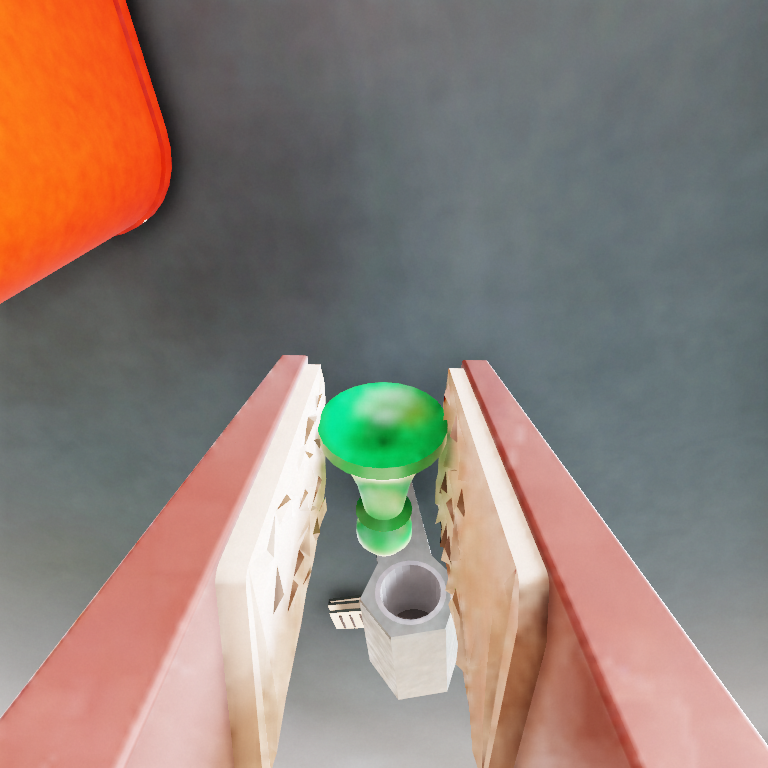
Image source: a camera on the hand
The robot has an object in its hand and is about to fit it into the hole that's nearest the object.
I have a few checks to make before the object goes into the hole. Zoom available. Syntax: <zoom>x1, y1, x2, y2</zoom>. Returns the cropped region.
<zoom>200, 328, 640, 768</zoom>
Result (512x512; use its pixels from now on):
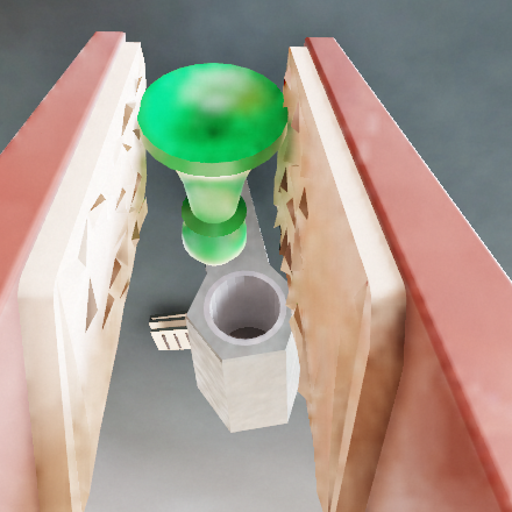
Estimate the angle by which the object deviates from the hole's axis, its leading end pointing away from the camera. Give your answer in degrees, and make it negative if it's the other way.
+4
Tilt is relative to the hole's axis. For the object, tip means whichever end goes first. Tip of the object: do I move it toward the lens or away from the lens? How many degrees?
Toward the lens, 4°
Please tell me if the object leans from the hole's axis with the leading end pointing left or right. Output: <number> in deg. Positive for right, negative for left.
-4
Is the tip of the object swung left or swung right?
It's swung left.
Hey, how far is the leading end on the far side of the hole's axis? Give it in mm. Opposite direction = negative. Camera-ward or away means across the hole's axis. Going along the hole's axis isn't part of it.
-6.5
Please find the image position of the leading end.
[214, 250]
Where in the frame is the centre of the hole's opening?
[244, 305]
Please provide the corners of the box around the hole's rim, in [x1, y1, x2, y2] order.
[209, 275, 280, 339]
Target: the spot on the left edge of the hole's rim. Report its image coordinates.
[209, 309]
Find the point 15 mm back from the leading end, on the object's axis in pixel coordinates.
[213, 176]
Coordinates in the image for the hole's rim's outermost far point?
[241, 275]
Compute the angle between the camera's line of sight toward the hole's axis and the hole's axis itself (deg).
34
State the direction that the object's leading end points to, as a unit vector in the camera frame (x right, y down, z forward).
[0.01, 0.80, 0.59]
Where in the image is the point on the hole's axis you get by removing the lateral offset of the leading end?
[237, 212]
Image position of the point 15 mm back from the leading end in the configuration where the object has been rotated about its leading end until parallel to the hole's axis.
[205, 171]
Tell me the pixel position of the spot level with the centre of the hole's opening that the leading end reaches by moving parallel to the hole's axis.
[225, 344]
